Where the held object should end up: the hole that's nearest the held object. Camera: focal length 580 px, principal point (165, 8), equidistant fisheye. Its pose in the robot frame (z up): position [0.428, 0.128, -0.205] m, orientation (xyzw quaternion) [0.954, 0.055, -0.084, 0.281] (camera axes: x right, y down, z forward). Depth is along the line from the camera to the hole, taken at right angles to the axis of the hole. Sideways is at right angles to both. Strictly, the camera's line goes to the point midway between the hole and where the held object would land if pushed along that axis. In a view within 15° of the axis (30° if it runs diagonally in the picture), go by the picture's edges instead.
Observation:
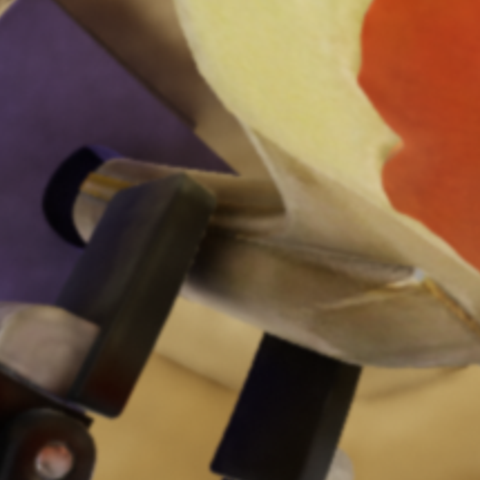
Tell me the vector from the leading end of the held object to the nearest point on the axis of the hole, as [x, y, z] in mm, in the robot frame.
[-1.4, 0.9, 0.4]
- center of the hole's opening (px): (107, 208)
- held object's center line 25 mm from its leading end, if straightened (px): (177, 236)
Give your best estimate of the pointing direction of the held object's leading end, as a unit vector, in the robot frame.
[-0.54, -0.65, -0.53]
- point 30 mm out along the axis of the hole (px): (153, 227)
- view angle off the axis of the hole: 23 deg
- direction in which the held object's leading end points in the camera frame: [-0.46, 0.18, 0.87]
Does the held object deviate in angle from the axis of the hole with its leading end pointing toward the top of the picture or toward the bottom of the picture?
down
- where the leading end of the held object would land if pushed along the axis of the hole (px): (112, 210)
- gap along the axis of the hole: 14 mm
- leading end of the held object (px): (132, 218)
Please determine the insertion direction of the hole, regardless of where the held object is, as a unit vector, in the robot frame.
[-0.53, -0.64, -0.56]
